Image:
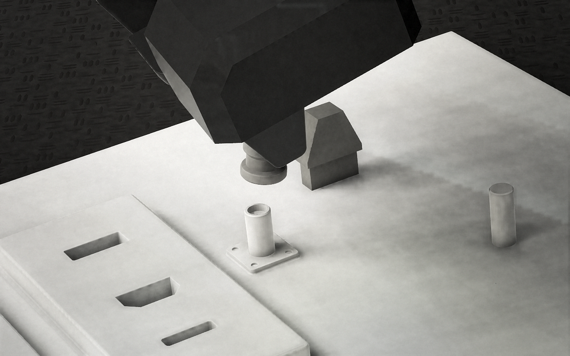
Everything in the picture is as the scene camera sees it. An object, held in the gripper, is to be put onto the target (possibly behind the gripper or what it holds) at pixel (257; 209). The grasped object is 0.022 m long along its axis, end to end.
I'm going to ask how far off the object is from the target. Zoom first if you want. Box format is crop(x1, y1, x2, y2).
crop(210, 160, 310, 260)
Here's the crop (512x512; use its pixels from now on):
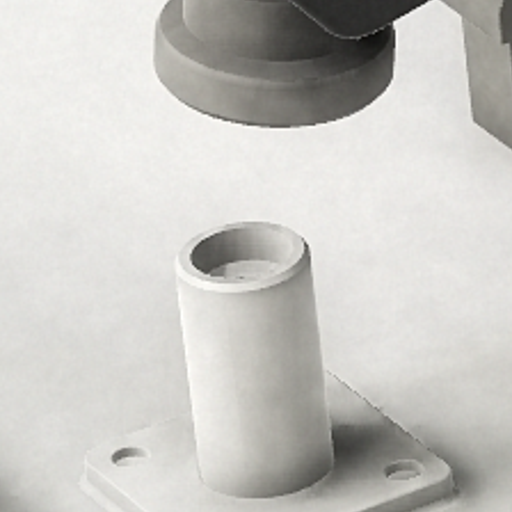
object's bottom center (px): (273, 72)
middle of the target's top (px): (241, 252)
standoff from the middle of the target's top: 11.4 mm
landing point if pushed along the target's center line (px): (292, 237)

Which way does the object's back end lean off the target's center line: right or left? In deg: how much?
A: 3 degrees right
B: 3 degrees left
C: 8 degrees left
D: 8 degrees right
D

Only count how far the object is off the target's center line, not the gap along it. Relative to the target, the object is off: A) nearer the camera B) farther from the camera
B

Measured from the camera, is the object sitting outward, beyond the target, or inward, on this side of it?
Outward

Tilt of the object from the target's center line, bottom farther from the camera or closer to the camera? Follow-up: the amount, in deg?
farther, 1 degree
